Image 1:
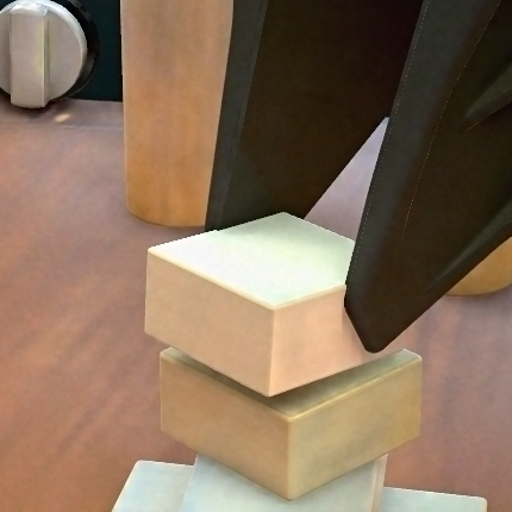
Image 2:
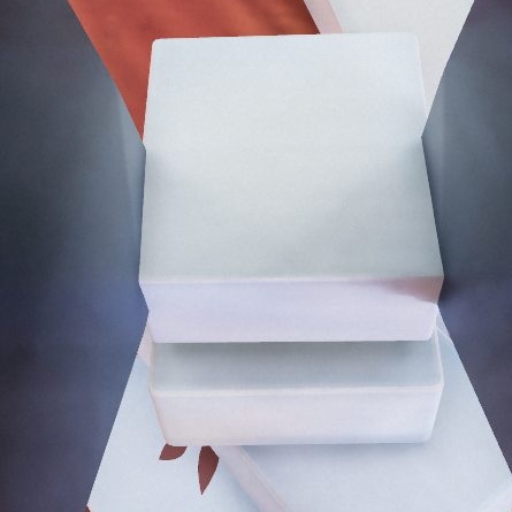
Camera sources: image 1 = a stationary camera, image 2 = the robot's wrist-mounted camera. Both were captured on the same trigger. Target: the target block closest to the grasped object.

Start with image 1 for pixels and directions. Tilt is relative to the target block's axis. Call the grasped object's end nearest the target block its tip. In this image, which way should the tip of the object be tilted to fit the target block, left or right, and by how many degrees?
Right, 3 degrees
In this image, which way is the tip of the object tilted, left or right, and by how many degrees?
Left, 3 degrees
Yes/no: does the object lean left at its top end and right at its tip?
no
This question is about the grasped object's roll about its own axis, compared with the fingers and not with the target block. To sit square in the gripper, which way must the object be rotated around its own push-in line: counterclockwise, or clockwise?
It must be rotated counterclockwise, by 2 degrees.
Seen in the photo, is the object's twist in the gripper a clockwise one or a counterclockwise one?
It's a clockwise twist.
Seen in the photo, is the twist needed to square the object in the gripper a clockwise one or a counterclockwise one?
It's a counterclockwise twist.
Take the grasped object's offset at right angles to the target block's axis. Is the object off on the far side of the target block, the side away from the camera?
No
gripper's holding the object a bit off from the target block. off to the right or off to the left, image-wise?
to the left
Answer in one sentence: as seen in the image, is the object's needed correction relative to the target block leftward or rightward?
Its needed correction is rightward.
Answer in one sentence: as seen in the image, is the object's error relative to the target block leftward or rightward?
Its error is leftward.
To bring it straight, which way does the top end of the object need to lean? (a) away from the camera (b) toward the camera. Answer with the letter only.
b
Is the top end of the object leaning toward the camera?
No
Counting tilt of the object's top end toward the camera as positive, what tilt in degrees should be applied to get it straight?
3°
